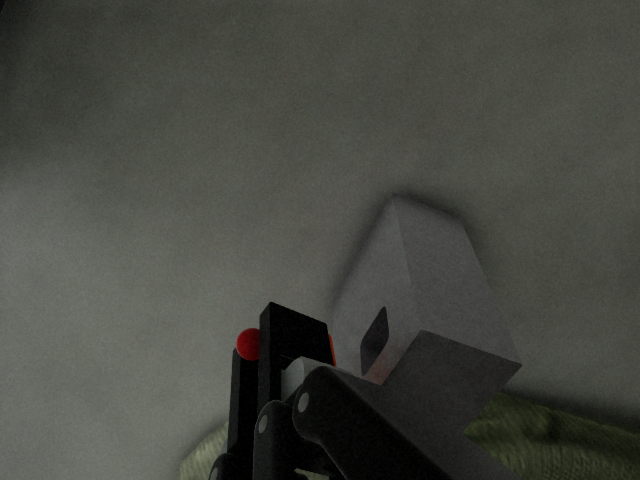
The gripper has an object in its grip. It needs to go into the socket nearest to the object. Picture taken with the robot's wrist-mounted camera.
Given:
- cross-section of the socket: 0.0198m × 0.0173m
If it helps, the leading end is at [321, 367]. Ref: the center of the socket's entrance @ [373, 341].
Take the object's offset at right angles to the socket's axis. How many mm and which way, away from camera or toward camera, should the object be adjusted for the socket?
8.3 mm toward the camera.
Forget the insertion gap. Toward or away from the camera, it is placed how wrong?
Too far away from the camera
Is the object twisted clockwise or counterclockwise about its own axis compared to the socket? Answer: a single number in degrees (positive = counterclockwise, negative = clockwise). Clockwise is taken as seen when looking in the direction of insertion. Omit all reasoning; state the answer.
0
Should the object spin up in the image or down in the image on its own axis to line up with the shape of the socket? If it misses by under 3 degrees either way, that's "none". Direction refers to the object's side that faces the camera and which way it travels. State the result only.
none
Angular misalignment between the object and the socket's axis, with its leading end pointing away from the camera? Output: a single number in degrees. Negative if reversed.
14
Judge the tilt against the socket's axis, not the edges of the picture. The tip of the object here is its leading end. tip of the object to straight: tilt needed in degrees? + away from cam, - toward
-14°
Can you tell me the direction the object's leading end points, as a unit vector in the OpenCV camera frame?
[0.84, 0.38, 0.39]
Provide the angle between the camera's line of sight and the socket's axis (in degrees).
70 degrees
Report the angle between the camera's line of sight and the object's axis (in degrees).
61 degrees
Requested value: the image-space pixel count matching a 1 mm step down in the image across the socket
3.1
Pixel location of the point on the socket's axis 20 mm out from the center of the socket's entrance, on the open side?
[316, 321]
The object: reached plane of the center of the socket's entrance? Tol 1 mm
No
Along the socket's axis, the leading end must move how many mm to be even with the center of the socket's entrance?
11.7 mm
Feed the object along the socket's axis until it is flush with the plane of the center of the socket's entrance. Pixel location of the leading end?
[354, 377]
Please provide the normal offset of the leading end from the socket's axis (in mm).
15.6 mm
